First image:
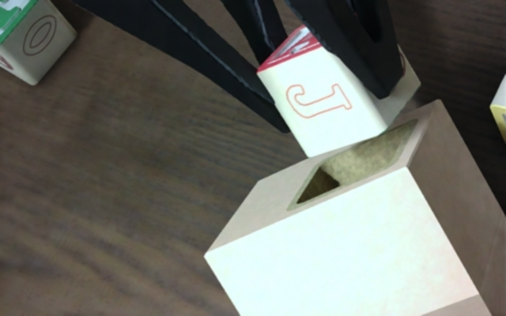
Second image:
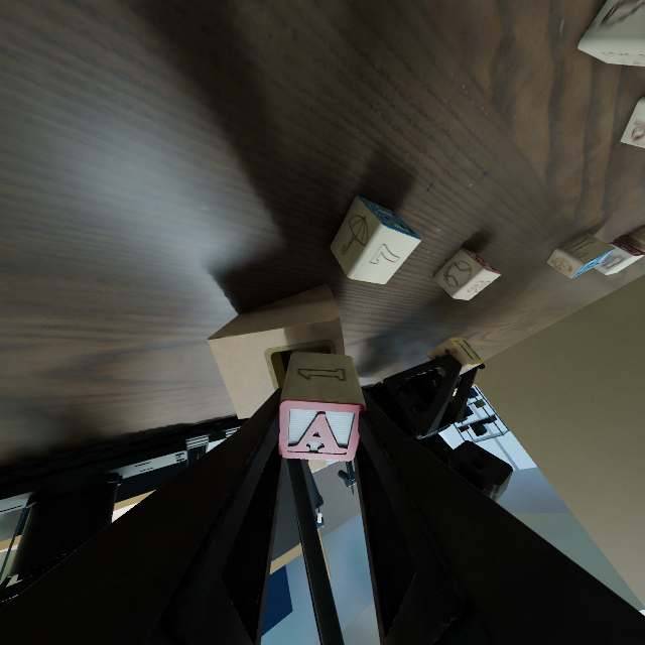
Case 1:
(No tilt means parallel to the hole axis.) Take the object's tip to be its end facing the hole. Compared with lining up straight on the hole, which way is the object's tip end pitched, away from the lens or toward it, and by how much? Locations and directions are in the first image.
Away from the lens, 4°

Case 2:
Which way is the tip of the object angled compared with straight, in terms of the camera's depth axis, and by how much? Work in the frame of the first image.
Away from the camera, 4°

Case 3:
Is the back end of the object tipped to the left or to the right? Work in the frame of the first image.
left

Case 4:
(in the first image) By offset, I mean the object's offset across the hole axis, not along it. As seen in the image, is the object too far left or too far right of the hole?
Too far right
